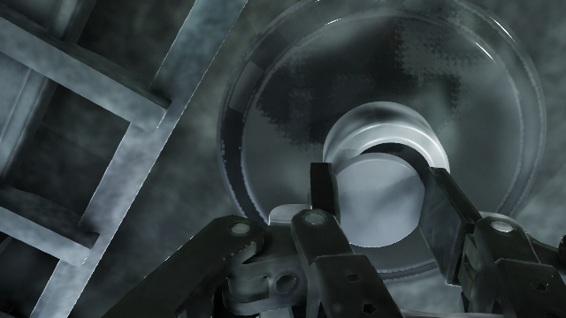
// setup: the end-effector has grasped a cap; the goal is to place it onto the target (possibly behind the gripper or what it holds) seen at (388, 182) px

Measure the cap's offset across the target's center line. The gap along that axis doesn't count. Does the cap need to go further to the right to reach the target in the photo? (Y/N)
Y

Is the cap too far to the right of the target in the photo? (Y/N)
N

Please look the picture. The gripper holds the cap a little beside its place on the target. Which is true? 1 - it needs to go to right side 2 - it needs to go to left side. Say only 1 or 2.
1

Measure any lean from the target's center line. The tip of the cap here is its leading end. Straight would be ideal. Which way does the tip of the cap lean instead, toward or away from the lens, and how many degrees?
Toward the lens, 3°

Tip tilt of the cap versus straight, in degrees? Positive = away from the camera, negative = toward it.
-3°

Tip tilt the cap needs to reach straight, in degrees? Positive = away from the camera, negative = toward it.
+3°
